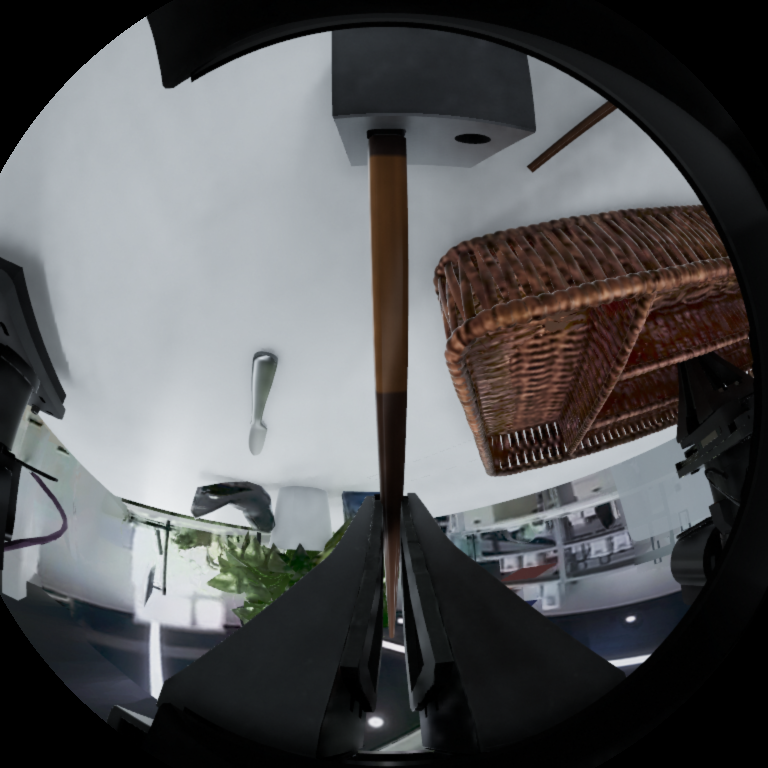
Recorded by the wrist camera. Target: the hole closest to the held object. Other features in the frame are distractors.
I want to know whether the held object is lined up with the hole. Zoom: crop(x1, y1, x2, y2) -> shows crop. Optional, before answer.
crop(300, 90, 460, 250)
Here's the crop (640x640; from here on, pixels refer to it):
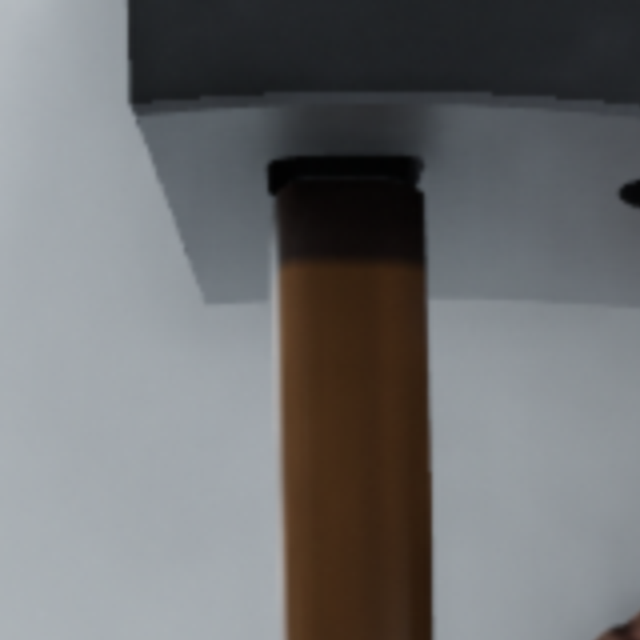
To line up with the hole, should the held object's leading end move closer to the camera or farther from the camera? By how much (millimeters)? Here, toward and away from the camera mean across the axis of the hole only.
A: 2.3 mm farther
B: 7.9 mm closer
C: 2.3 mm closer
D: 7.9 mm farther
A
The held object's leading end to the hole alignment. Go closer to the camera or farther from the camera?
Farther
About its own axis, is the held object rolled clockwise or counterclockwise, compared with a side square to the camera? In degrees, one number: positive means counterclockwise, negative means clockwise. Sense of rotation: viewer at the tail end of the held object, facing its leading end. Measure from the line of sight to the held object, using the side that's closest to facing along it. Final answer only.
-7
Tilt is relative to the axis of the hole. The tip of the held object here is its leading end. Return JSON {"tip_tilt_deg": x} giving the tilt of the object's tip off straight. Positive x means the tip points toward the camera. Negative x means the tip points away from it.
{"tip_tilt_deg": -4}
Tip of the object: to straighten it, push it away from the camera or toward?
Toward
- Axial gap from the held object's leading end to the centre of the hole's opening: 1.8 mm
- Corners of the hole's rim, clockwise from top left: (265, 157), (428, 155), (413, 198), (269, 201)
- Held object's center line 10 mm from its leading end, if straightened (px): (351, 366)
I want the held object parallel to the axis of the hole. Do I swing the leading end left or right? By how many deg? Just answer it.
1 degree left
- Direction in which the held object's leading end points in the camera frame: [-0.02, -0.91, -0.41]
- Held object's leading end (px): (345, 195)
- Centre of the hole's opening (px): (344, 178)
